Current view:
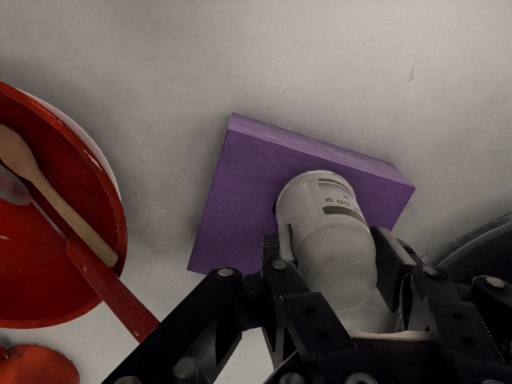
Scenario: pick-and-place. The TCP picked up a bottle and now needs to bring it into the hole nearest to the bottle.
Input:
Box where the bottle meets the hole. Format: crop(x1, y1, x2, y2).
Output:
crop(190, 90, 450, 350)
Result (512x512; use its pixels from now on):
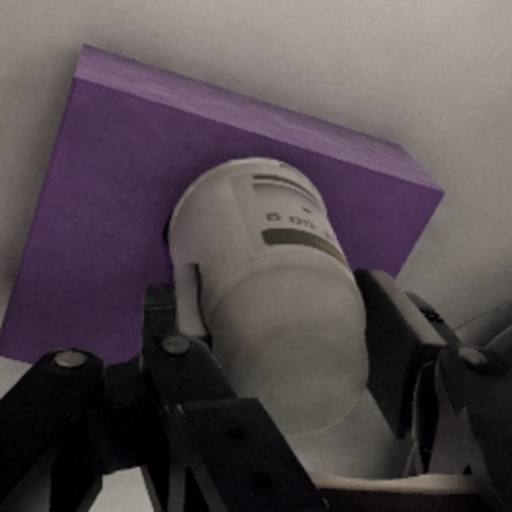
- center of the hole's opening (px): (239, 246)
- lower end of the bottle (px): (246, 232)
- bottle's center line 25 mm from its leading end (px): (260, 273)
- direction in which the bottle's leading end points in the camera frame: [0.02, -0.37, 0.93]
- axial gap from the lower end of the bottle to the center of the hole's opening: 0.0044 m
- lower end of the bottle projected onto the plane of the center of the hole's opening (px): (244, 225)
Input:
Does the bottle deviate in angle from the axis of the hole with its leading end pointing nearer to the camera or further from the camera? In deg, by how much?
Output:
further, 4 deg
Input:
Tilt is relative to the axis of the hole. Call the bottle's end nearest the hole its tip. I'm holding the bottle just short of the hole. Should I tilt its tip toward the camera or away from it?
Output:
Toward the camera.
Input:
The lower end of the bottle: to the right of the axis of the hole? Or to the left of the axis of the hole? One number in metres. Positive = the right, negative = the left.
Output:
0.0032
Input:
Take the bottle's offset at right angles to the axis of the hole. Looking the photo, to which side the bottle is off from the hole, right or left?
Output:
Right
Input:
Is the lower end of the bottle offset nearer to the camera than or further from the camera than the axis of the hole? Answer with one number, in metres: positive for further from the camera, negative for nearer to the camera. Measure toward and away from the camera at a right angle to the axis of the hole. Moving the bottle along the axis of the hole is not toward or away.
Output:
-0.0063
